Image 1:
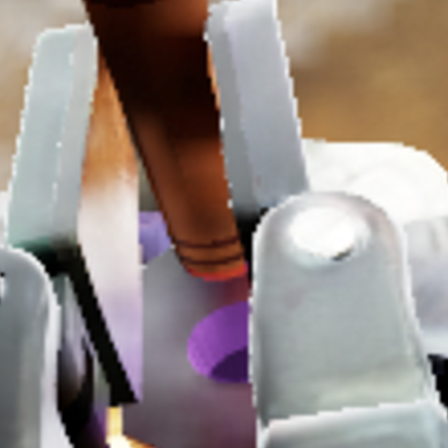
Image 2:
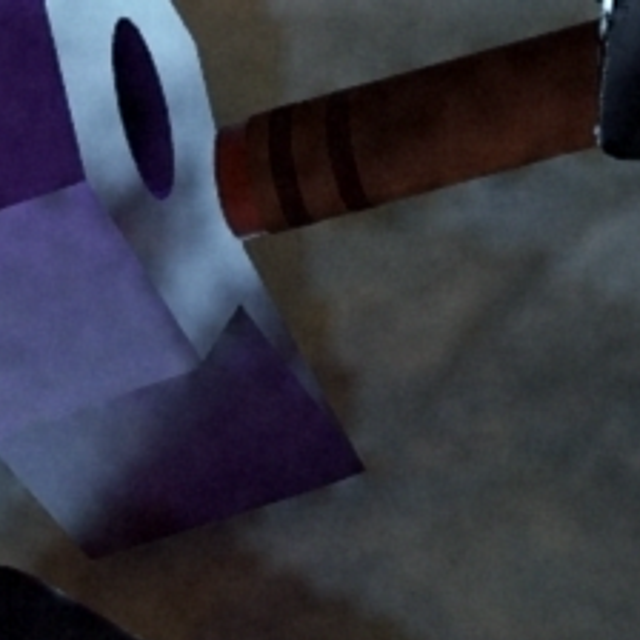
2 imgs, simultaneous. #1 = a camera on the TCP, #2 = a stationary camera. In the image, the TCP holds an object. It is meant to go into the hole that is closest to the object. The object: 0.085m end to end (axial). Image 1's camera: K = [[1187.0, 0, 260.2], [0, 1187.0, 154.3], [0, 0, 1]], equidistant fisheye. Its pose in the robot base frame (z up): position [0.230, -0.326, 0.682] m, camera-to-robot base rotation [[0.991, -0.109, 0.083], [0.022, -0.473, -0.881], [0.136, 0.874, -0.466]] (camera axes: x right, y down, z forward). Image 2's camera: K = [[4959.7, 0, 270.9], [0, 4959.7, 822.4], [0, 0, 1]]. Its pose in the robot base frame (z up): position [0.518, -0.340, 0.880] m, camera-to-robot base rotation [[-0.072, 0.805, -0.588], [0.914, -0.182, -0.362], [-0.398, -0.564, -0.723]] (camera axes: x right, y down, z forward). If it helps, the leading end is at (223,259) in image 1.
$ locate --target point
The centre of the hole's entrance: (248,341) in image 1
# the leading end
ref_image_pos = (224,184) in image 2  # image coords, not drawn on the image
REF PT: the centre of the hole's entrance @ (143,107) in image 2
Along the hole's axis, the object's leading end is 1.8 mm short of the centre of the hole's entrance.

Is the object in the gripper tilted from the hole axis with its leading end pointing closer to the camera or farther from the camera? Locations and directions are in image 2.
closer
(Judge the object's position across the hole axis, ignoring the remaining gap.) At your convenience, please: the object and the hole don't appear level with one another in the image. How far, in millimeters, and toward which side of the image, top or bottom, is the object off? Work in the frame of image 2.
Toward the bottom, 8 mm
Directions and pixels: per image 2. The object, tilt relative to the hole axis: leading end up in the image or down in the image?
up
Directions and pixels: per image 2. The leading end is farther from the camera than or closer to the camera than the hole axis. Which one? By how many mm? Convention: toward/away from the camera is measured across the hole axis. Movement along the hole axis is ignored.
farther, 9 mm
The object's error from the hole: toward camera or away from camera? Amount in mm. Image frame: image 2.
Away from camera, 9 mm.
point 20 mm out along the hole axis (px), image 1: (232,291)
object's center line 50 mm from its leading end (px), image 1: (160,48)
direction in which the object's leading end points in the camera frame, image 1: [0.11, 0.53, 0.84]
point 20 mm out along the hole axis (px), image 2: (373,28)
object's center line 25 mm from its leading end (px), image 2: (516,104)
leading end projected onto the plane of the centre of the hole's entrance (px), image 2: (204,191)
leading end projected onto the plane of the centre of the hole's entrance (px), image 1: (225,264)
